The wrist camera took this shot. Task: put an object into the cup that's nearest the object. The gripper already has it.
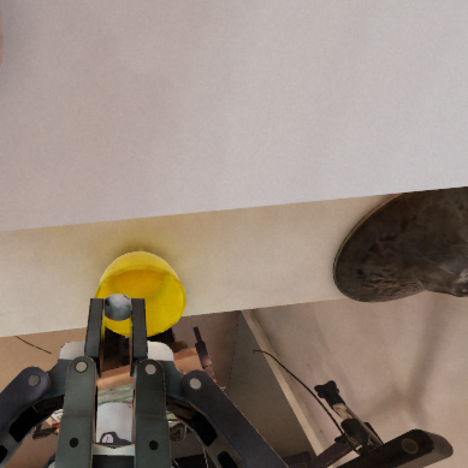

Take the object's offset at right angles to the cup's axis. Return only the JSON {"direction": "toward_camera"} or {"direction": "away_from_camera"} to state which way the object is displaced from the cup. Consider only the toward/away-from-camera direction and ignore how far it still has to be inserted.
{"direction": "toward_camera"}
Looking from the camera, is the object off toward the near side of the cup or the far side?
Near side
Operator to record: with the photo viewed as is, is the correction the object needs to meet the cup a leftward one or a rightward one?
Rightward
